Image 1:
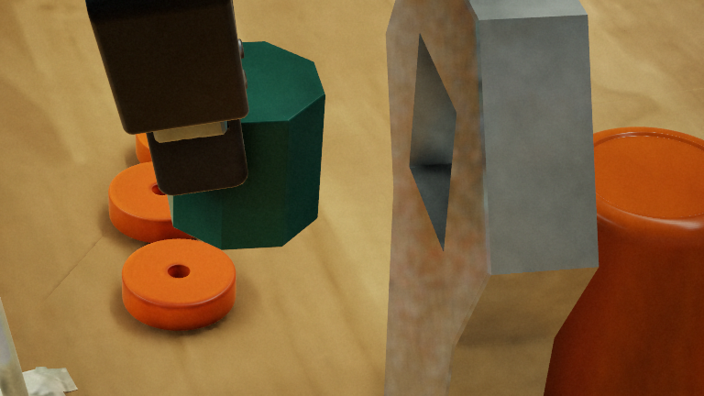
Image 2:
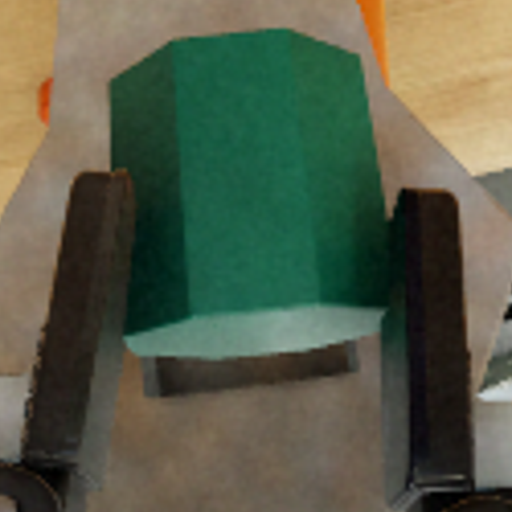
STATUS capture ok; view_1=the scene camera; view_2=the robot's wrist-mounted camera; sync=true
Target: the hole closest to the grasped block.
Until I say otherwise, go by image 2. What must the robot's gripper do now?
Twist the grasped block 2 degrees counterclockwise, as seen from its back end. Move the grasped block 3.9 mm left. Then slide it straight in.
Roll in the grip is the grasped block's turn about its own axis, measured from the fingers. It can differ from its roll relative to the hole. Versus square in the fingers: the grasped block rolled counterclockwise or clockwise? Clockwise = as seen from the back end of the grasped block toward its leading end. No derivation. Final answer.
Counterclockwise
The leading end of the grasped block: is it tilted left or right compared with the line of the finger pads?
Right
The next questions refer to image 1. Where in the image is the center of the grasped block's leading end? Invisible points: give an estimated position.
[316, 140]
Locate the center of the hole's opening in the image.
[431, 141]
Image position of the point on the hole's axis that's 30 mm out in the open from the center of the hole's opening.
[316, 148]
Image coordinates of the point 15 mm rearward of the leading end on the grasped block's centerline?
[258, 144]
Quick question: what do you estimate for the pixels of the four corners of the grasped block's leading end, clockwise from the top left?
[313, 57], [326, 97], [318, 222], [306, 181]
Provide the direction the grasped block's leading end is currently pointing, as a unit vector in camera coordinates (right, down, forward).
[0.98, -0.06, 0.19]
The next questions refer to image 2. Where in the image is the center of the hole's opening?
[238, 284]
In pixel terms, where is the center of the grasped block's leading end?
[252, 240]
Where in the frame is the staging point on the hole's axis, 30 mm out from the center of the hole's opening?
[228, 244]
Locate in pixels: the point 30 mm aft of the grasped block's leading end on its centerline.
[242, 183]
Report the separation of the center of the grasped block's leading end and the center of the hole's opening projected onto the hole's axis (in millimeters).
29.2 mm
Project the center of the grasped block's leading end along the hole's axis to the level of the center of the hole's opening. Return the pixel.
[258, 280]
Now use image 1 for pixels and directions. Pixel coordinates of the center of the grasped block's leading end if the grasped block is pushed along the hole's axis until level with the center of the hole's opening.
[427, 134]
